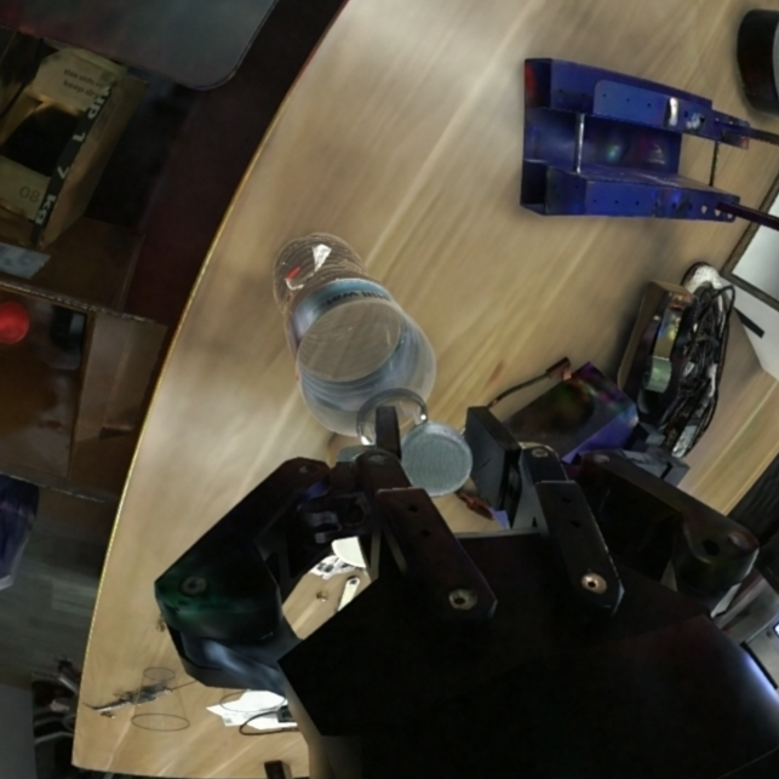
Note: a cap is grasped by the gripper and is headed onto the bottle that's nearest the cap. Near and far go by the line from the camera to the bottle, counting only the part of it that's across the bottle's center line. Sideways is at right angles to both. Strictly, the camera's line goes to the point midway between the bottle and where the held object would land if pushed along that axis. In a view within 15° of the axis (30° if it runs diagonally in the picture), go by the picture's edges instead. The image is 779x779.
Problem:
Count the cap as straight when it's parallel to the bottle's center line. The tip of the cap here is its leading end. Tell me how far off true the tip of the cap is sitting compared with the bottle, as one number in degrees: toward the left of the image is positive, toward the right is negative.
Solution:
-3°
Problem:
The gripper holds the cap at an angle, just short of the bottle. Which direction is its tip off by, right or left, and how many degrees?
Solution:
Right, 3 degrees
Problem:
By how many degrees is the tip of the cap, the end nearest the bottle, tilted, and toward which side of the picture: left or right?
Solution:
3° to the right
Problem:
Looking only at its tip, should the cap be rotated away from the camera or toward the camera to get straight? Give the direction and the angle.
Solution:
Toward the camera, 18°
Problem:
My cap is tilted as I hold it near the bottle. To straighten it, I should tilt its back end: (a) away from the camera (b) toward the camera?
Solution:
a
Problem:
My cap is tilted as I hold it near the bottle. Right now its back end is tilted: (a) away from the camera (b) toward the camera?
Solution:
b
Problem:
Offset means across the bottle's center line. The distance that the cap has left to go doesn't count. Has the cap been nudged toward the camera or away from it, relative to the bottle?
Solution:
Away from it
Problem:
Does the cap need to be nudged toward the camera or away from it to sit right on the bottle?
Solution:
Toward it
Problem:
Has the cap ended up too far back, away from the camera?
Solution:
Yes
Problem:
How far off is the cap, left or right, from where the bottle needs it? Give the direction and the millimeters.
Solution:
7.6 mm right
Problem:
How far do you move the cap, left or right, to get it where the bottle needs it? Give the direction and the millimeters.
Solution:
7.6 mm left
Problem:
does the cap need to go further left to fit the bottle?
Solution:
yes
